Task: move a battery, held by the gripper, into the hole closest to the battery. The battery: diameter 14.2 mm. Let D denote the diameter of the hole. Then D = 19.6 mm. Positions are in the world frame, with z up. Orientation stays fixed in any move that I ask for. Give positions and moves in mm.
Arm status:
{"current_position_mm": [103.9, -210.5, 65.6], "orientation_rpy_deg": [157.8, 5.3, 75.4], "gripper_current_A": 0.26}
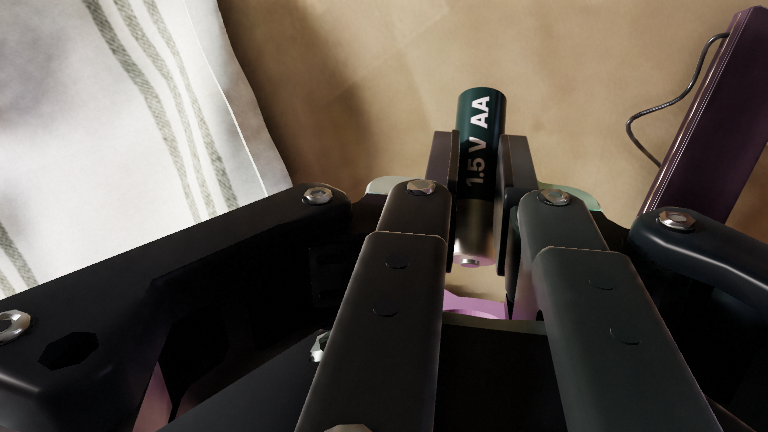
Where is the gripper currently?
[103.9, -210.5, 65.6]
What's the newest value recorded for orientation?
[157.8, 5.3, 75.4]
